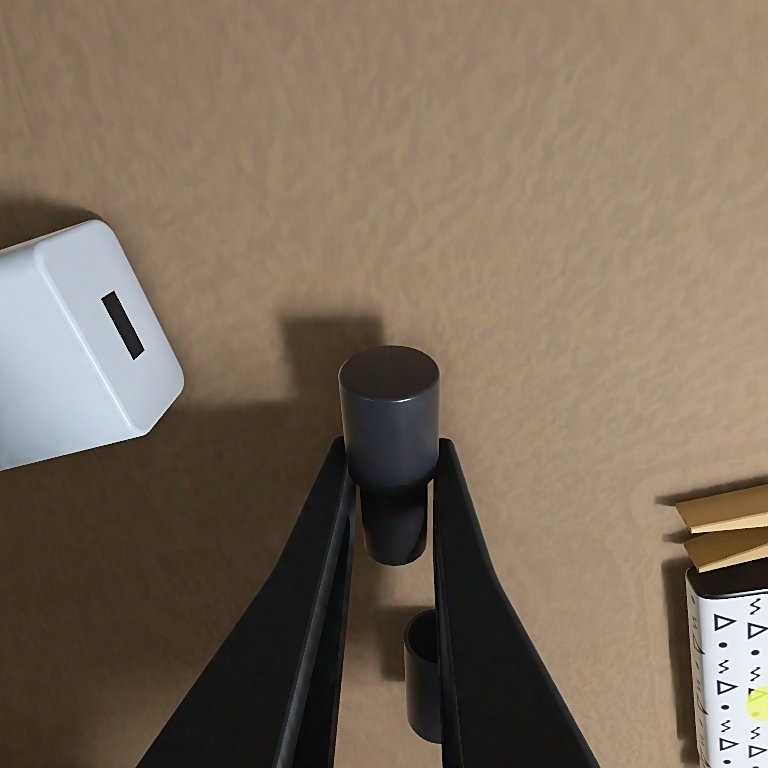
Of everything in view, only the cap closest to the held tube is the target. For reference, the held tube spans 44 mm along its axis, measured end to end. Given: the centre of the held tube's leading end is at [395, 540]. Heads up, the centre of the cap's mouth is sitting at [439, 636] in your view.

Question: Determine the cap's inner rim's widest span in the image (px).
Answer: 63 px
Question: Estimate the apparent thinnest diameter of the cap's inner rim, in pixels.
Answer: 52 px
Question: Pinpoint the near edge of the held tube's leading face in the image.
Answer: [394, 566]
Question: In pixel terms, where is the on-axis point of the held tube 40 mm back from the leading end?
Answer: [389, 387]
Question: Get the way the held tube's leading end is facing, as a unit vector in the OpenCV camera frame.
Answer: [0.04, 0.82, 0.57]
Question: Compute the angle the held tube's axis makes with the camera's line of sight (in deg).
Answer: 40°
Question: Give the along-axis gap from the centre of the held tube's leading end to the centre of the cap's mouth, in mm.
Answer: 34.7 mm
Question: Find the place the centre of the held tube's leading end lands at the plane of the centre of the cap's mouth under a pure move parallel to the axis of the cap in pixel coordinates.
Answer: [400, 651]
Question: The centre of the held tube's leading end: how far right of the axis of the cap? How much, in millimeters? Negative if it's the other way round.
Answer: -9.6
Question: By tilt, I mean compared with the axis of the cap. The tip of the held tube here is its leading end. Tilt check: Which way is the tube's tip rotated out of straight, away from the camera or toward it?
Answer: The tip is rotated 8° away from the camera.
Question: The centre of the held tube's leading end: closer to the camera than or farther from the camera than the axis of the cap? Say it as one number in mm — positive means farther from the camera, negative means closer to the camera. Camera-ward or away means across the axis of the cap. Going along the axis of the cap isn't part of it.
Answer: -4.5
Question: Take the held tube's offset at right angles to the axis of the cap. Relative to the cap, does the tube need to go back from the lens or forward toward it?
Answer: Back from the lens, 4.5 mm.
